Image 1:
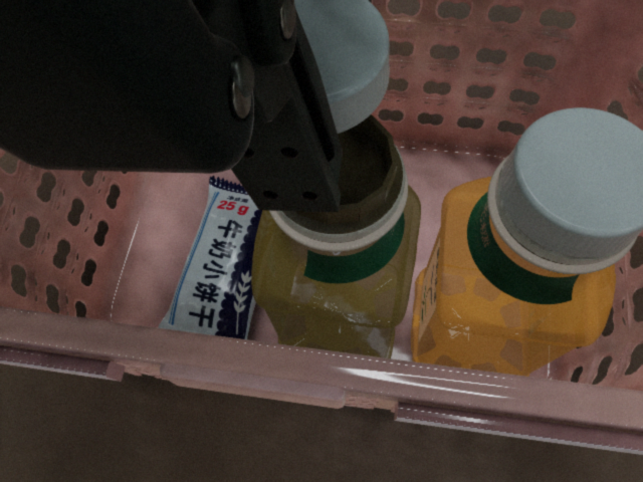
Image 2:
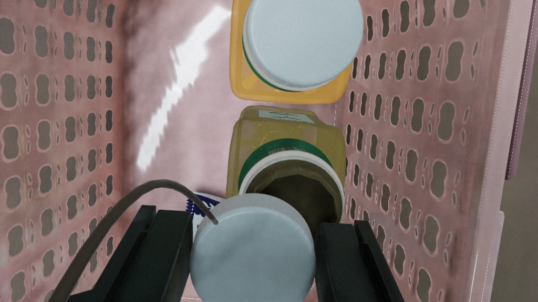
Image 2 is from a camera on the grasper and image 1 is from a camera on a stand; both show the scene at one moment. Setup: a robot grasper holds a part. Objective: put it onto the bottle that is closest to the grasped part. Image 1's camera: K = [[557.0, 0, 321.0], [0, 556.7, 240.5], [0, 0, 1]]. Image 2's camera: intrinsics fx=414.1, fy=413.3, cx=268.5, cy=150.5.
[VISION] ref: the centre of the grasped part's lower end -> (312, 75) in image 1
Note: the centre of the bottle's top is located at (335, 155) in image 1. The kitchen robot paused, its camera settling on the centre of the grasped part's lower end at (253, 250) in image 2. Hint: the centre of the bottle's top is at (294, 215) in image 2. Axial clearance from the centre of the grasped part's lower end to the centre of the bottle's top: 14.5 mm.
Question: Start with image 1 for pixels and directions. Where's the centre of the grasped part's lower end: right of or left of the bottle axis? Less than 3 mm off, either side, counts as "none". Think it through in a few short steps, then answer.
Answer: Leading end at (312, 75), bottle at (335, 155)
Gap along the axis ≈ 14.5 mm
Pushed straight on, it lands at (315, 110)
Its miss has a component of 17.0 px left
Scale that way ≈ 3.66 px/mm
Offset = 17.0 / 3.66 = 4.6 mm
Final answer: Left

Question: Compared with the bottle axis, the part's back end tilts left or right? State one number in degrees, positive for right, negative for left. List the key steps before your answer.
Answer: Leading end at (312, 75)
10 mm back along its center line: (309, 46)
If it were straight, that would be at (310, 47)
The difference has a component of 0.6 px left
At about 4.19 px/mm, that's 0.6 / 4.19 = 0.1 mm
Its back end leans asin(0.1 / 10) = 1° that way, so its leading end points right
Final answer: -1

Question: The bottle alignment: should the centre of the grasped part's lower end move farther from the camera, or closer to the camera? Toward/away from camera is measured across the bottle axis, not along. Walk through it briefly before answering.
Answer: Image 1: leading end at (312, 75), bottle at (335, 155)
Image 2: leading end at (253, 250), bottle at (294, 215)
Let g be the gap along the axis, d the offset away from image 1's camera, and s the offset to the right in image 1
s ≈ -4.6 mm
In image 1 it looks 20.5 mm out along the axis: 0.53 g + 0.85 d + 0.02 s = 20.5
In image 2 it looks -15.7 mm across the axis (right is positive): -0.99 d + 0.12 s = -15.7
Solving: g = 14.3 mm, d = 15.3 mm
Final answer: Closer

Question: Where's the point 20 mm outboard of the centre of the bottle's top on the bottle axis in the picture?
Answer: (333, 109)

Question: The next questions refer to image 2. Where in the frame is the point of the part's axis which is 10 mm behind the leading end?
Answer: (252, 264)

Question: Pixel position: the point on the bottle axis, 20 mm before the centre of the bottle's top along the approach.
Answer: (300, 237)

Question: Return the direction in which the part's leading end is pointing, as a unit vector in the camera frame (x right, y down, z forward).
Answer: [-0.01, -0.19, 0.98]

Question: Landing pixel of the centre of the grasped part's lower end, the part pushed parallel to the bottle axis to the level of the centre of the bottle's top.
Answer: (254, 233)
